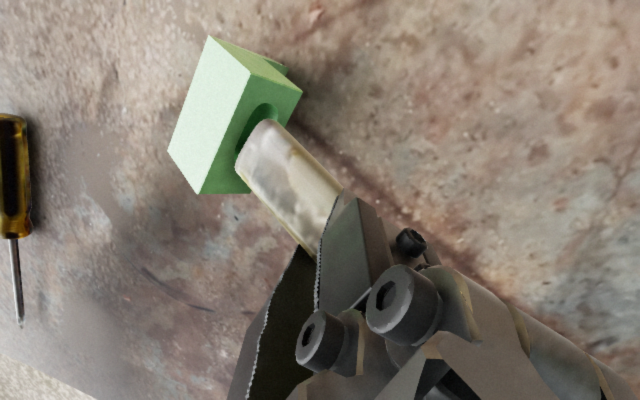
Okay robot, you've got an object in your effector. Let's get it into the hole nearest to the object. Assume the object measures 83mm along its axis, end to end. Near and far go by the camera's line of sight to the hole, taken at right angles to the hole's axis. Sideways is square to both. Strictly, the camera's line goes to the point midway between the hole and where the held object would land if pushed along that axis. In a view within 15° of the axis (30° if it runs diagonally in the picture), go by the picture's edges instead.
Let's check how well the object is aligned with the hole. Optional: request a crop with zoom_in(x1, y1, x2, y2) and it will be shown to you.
zoom_in(170, 90, 350, 270)
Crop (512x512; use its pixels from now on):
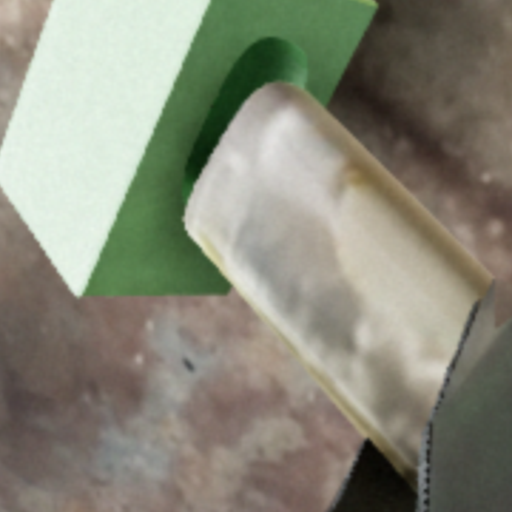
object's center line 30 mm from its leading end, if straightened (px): (379, 310)
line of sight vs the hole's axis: 46°
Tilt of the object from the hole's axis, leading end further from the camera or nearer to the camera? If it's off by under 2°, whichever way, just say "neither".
nearer
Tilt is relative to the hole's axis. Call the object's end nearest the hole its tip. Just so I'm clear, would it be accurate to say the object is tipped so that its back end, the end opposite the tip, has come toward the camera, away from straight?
No
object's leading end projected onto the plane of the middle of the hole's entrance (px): (228, 146)
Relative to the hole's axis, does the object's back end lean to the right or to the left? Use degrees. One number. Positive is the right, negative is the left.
1
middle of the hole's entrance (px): (244, 130)
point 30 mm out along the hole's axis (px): (384, 278)
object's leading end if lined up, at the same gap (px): (255, 141)
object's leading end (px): (239, 157)
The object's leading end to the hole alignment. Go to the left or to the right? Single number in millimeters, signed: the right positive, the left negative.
3
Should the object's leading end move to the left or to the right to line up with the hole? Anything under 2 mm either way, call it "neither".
right
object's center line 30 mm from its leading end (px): (391, 319)
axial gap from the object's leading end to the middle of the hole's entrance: 2 mm
